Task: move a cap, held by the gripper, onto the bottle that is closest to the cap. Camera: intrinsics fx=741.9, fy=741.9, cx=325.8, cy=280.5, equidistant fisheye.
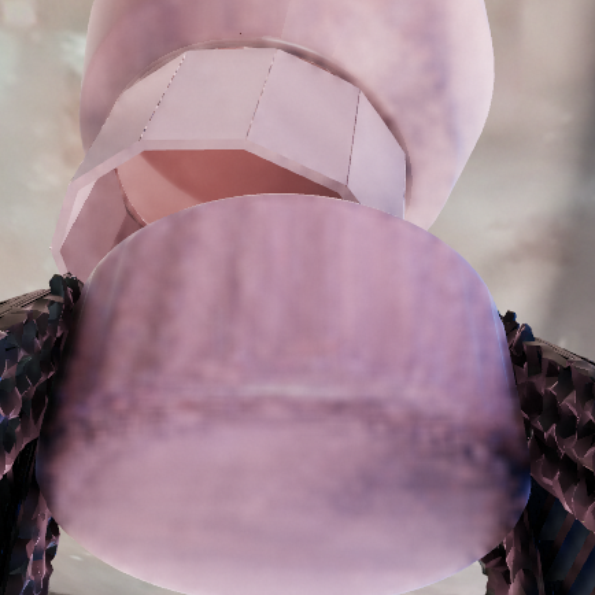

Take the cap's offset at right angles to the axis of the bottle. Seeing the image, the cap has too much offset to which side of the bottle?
The right

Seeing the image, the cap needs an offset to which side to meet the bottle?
The left

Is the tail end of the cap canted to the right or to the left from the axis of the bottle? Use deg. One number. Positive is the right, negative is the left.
6

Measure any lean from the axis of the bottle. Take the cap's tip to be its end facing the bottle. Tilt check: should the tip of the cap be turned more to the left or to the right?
right

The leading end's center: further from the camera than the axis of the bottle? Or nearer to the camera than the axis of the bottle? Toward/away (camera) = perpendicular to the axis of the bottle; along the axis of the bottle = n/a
Further

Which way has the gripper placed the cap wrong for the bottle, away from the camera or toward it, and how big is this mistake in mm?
Away from the camera, 1.2 mm.

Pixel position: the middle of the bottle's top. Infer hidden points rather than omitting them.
[221, 287]

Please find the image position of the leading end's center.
[287, 347]

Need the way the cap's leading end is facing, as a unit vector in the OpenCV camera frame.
[-0.01, -0.72, 0.70]

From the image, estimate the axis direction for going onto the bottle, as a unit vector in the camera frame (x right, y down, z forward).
[0.10, -0.70, 0.70]

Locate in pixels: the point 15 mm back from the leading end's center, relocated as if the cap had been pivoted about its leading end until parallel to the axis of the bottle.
[269, 447]

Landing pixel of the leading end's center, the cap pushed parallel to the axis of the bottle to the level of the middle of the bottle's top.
[293, 310]

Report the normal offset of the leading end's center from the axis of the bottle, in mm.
10.0
